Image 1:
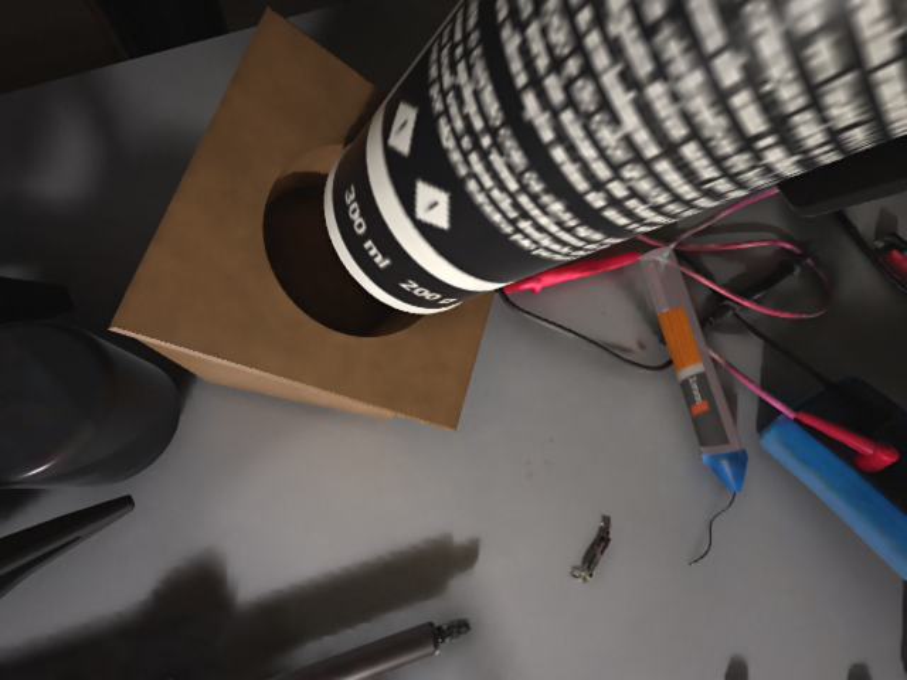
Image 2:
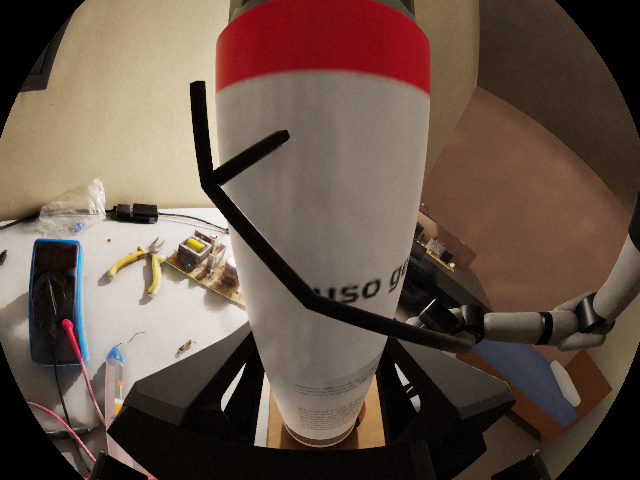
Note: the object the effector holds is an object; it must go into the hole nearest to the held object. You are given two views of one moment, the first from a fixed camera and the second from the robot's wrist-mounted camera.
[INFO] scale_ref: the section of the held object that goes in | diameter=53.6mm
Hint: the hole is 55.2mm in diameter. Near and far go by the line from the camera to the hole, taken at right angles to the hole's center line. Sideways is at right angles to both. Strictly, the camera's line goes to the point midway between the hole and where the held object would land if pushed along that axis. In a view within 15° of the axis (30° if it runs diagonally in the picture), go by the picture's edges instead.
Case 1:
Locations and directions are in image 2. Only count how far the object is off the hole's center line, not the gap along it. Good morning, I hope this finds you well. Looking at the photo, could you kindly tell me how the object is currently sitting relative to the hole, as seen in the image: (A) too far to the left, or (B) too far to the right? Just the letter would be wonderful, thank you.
A
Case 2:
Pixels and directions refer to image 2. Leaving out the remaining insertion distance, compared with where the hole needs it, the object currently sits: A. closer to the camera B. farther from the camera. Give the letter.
A
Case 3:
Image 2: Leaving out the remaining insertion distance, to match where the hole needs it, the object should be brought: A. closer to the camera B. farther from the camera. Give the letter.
B
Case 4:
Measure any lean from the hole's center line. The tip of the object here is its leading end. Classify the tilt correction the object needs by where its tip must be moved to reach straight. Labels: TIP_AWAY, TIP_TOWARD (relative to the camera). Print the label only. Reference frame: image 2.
TIP_TOWARD
